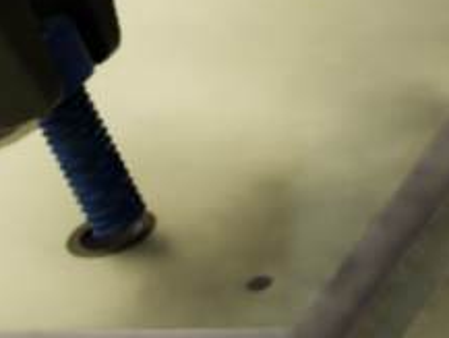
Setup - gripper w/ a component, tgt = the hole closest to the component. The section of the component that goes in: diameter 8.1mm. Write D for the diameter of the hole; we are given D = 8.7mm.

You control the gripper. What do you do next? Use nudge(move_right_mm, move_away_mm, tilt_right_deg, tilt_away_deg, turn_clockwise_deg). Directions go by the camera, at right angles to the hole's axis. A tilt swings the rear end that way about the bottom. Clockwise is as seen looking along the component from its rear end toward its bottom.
nudge(-1.7, 3.8, 8, -11, 0)
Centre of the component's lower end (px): [121, 222]
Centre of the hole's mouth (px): [111, 232]
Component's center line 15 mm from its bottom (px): [71, 125]
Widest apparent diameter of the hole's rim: 66 px
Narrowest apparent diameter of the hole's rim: 29 px
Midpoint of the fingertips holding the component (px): [62, 88]
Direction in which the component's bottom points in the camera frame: [0.43, 0.86, 0.27]
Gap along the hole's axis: 2.8 mm
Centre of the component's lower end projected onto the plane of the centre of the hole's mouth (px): [127, 240]
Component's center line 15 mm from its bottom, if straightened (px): [88, 125]
